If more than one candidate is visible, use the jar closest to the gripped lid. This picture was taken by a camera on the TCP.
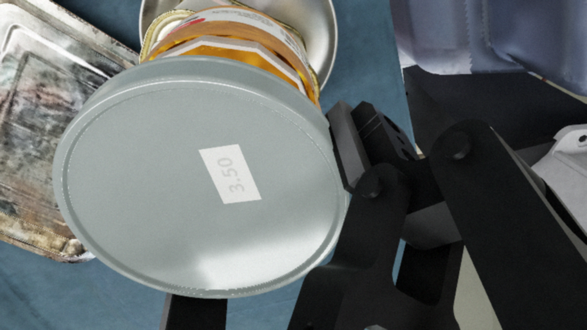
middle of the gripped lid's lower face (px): [211, 184]
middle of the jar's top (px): [222, 137]
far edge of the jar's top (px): [207, 211]
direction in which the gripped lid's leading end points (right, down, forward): [-0.02, -0.59, 0.81]
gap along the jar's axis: 39.4 mm
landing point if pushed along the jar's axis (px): [223, 130]
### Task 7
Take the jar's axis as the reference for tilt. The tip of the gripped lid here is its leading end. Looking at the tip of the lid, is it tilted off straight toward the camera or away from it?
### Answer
Toward
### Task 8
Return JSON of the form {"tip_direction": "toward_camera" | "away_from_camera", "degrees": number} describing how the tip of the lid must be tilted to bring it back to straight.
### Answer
{"tip_direction": "away_from_camera", "degrees": 6}
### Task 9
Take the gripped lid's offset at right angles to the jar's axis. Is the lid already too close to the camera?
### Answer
Yes
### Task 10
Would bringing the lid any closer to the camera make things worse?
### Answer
Yes
